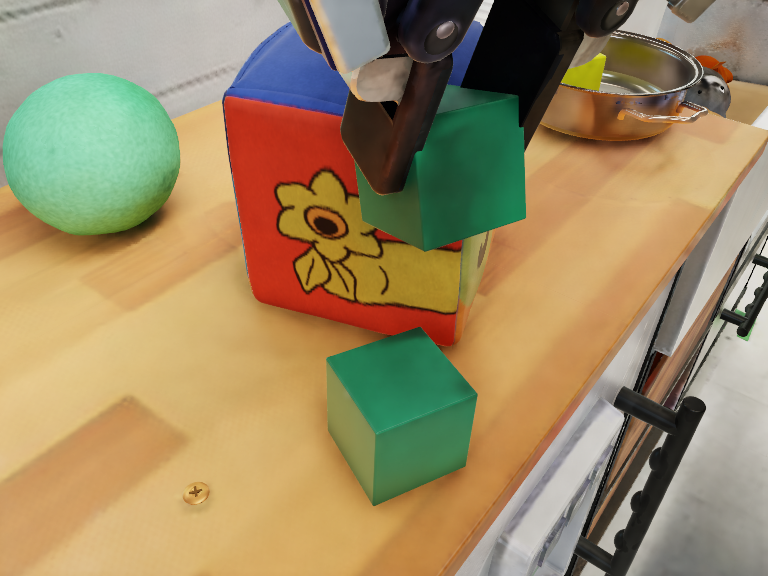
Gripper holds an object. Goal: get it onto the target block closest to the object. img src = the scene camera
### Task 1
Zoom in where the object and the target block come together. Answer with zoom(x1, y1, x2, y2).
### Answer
zoom(220, 90, 650, 520)
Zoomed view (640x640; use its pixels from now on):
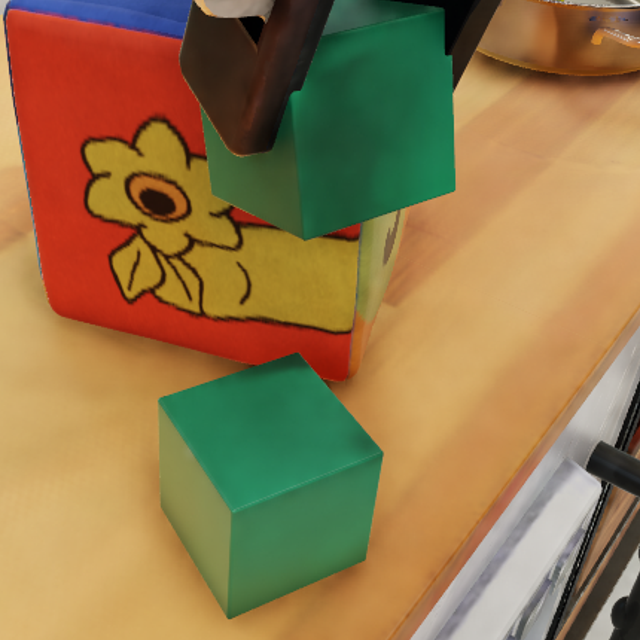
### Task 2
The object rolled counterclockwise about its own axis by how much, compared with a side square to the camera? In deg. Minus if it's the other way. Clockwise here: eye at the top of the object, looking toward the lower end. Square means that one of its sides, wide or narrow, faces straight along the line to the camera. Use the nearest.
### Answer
33
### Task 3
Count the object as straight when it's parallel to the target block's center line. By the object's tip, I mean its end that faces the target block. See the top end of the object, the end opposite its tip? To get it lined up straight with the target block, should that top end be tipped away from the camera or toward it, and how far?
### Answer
Toward the camera, 13 degrees.
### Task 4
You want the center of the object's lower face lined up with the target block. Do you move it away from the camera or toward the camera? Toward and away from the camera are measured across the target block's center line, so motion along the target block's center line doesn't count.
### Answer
Toward
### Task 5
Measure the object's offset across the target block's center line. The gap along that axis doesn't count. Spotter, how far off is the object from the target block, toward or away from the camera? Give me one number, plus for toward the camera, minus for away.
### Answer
-18 mm
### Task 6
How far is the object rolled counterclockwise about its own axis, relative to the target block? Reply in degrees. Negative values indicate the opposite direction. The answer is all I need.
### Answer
3
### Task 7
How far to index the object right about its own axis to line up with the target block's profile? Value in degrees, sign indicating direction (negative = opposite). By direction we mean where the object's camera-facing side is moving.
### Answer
-3
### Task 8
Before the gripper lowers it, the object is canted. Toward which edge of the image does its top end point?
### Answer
Left
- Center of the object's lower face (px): (330, 194)
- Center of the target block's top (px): (268, 423)
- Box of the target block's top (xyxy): [155, 349, 386, 513]
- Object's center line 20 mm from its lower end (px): (320, 74)
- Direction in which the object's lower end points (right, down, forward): [0.11, 0.90, 0.42]
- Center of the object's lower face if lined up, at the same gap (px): (280, 254)
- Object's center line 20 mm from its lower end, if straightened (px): (341, 83)
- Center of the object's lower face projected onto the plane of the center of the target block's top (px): (313, 358)
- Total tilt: 16 deg
